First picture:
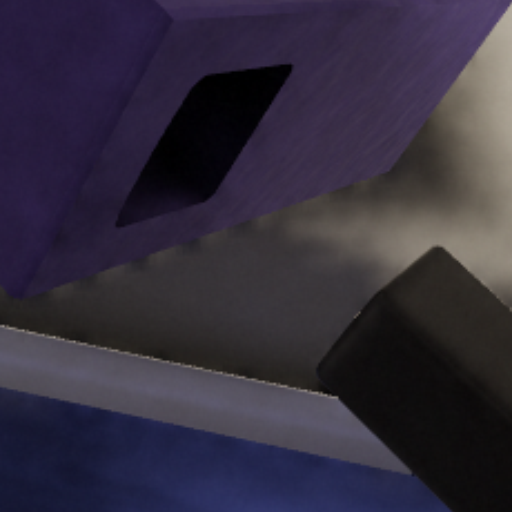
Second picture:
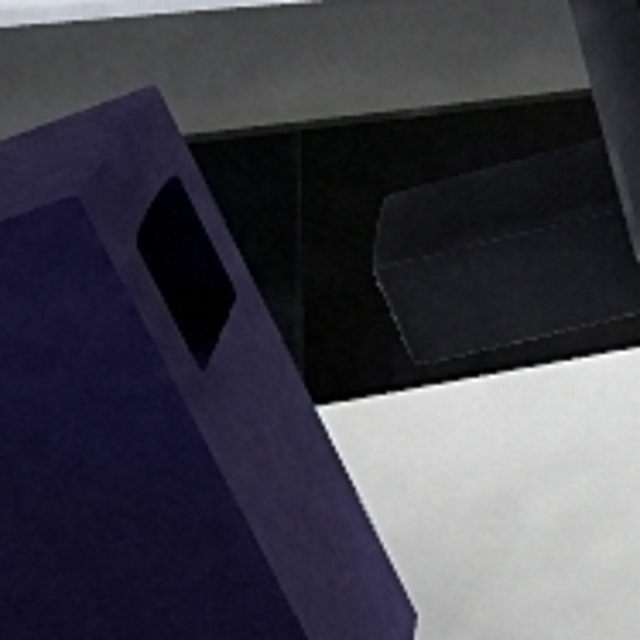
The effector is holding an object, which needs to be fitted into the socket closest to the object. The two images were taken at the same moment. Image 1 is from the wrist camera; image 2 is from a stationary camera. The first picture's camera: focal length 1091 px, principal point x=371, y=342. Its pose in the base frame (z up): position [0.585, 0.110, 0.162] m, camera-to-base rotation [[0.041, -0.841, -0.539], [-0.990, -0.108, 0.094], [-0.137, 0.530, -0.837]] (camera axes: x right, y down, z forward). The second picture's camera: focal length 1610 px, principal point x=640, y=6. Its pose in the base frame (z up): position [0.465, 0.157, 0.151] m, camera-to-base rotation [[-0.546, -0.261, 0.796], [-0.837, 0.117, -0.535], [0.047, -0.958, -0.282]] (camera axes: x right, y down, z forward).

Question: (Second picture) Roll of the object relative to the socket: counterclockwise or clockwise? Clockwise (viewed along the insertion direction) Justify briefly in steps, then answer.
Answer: Across its leading end, its midline runs from x=374, y=227 to x=418, y=330
Matched to the socket, that would run from x=375, y=222 to x=417, y=336
So it's rolled about 9° counterclockwise
Answer: Counterclockwise
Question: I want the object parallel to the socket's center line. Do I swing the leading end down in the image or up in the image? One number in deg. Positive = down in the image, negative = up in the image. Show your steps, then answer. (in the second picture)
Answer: Leading end at x=397, y=279
10 mm back along its center line: x=546, y=239
If it were straight, that would be at x=543, y=227
The difference has a component of 12.6 px down in the image
At about 15.76 px/mm, that's 12.6 / 15.76 = 0.8 mm
Its tail end leans asin(0.8 / 10) = 5° that way, so its leading end points up in the image
Answer: 5
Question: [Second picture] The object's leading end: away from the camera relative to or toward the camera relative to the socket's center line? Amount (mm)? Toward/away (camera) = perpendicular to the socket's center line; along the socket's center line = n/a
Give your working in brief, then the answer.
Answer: The second picture: leading end at x=397, y=279, socket at x=187, y=267
The first picture: leading end at x=373, y=306, socket at x=204, y=145
Let g be the gap along the axis, d the offset away from the second picture's camera, and s the offset downward in the second picture
s ≈ 5.3 mm
In the second picture it looks 11.8 mm out along the axis: 0.93 g + 0.36 d - 0.01 s = 11.8
In the first picture it looks 0.0 mm across the axis (down is positive): -0.99 d - 0.15 s = 0.0
Solving: g = 13.1 mm, d = -0.8 mm
Answer: Toward, 0.8 mm
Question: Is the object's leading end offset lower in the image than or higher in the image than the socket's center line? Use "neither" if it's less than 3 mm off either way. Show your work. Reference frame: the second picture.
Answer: Leading end at x=397, y=279, socket at x=187, y=267
Gap along the axis ≈ 13.0 mm
Pushed straight in, it lands at x=209, y=346
Its miss has a component of 82.1 px down in the image
Scale that way ≈ 15.42 px/mm
Offset = 82.1 / 15.42 = 5.3 mm
Answer: Lower
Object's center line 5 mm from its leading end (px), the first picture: x=432, y=362
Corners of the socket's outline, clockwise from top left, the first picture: x=195, y=76, x=297, y=62, x=210, y=200, x=106, y=231
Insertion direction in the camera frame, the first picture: [-0.71, -0.69, 0.15]
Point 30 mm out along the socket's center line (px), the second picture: x=619, y=111
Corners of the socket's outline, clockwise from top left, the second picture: x=174, y=166, x=237, y=294, x=202, y=376, x=131, y=236
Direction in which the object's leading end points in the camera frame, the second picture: [-0.96, 0.27, 0.07]
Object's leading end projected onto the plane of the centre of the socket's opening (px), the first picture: x=227, y=167
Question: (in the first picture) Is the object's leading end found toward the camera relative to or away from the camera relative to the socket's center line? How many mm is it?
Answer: Away, 5.4 mm
